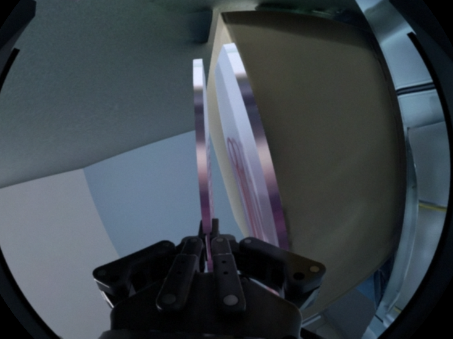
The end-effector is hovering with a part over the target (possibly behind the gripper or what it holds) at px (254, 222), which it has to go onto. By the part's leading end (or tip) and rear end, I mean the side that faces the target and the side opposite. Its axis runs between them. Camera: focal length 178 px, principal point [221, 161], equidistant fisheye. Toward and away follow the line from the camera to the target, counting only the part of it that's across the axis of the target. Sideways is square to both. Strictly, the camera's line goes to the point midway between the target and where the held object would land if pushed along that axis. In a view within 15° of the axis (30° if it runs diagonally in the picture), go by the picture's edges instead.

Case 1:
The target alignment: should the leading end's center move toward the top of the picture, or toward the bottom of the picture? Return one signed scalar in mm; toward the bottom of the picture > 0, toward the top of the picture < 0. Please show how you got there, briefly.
Leading end at [213, 217], target at [254, 222]
Gap along the axis ≈ 38.1 mm
Pushed straight on, it lands at [246, 206]
Its miss has a component of 17.2 px toward the top of the picture
Scale that way ≈ 0.94 px/mm
Offset = 17.2 / 0.94 = 18.3 mm
=> 18.3
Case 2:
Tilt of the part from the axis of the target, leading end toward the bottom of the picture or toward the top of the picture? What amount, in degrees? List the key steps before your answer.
Leading end at [213, 217]
10 mm back along its center line: [204, 217]
If it were straight, that would be at [204, 219]
The difference has a component of 2.2 px toward the top of the picture
At about 0.9 px/mm, that's 2.2 / 0.9 = 2.4 mm
Its rear end leans asin(2.4 / 10) = 14° that way, so its leading end points toward the bottom of the picture
=> 14 degrees down
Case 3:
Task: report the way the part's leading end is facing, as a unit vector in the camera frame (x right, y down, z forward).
[1.00, -0.06, 0.03]
